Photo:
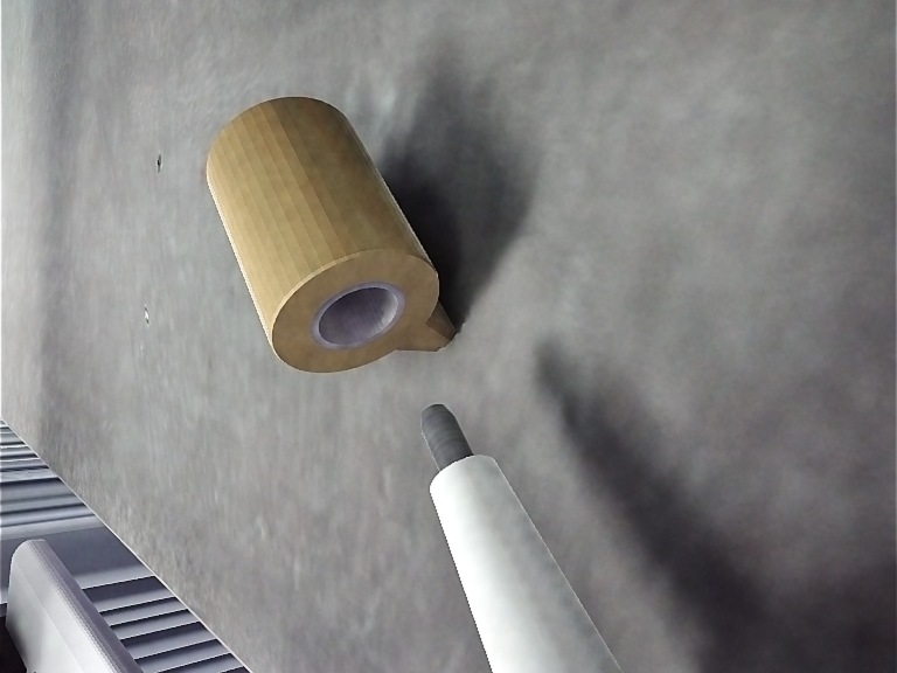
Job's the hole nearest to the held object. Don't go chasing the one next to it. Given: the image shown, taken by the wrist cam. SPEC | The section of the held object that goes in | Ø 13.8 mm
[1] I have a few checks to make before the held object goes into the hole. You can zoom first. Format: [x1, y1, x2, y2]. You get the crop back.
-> [230, 163, 740, 673]
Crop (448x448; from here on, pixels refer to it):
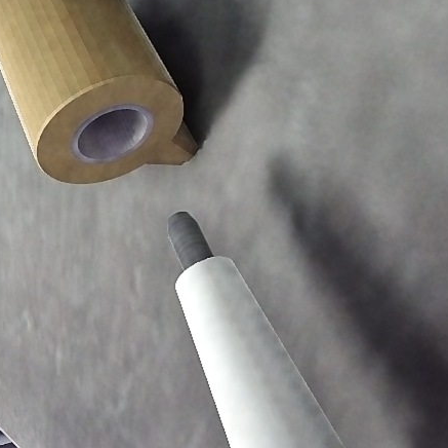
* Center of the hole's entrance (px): (113, 134)
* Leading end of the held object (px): (177, 218)
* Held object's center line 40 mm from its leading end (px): (273, 423)
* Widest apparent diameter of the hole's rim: 74 px
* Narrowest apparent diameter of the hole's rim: 43 px
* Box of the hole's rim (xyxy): [77, 109, 147, 159]
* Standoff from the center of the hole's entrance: 20.2 mm
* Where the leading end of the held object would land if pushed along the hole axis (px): (137, 138)
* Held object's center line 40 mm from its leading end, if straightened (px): (282, 424)
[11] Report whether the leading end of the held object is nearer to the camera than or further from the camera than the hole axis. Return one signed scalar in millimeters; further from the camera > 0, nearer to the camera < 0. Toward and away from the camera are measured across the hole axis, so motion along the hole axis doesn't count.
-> +4.7
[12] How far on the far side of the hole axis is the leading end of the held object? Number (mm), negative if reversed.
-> +4.7
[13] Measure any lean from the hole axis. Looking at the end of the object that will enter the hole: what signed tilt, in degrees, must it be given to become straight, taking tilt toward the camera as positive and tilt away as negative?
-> 6.1°
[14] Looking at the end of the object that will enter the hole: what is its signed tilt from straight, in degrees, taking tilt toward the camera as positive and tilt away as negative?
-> -6.1°
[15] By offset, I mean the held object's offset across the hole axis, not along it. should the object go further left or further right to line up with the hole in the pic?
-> further left
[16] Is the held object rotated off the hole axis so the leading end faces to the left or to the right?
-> Right
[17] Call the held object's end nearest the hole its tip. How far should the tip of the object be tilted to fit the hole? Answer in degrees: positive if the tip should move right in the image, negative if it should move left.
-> -1.6°
